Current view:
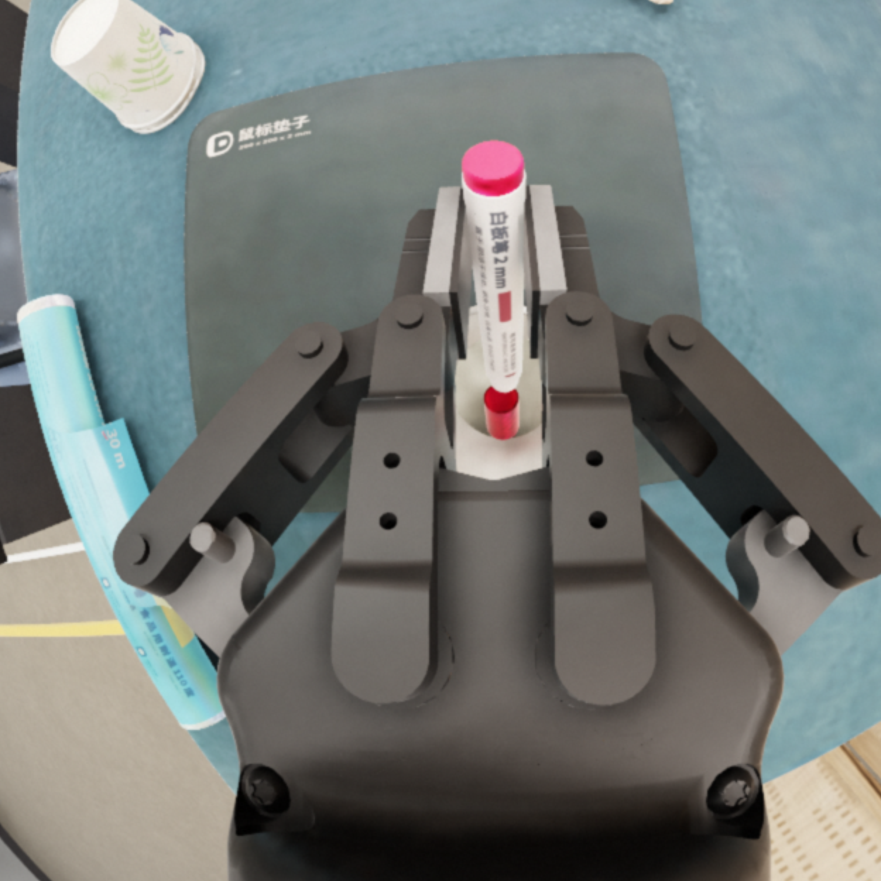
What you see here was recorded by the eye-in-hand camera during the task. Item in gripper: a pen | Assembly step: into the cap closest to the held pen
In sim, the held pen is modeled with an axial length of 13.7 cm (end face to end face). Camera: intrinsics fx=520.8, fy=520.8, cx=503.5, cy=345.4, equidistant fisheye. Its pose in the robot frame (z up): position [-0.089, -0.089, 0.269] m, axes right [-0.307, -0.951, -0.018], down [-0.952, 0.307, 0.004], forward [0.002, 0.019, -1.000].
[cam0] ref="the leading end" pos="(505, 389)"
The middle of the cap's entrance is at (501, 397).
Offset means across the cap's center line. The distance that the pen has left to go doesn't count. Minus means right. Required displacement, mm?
1.9 mm

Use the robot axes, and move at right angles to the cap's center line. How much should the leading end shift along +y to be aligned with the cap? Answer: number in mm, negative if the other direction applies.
+2.1

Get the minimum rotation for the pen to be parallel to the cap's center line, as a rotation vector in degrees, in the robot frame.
[2, 7, 0]

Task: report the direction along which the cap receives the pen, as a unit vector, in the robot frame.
[-0.52, 0.16, -0.84]

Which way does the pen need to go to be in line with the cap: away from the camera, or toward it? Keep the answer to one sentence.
It needs to go toward the camera.

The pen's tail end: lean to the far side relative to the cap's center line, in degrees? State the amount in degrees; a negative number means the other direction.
-7

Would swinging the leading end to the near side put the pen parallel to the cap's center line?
Yes
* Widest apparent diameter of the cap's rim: 31 px
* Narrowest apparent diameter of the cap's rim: 27 px
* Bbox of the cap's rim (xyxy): [485, 384, 516, 411]
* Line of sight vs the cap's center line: 27°
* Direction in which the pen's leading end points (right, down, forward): [0.02, 0.43, 0.90]
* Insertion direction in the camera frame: [0.02, 0.54, 0.84]
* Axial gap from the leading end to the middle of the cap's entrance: 4.1 mm
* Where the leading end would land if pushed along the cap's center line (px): (505, 394)
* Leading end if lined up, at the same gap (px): (500, 393)
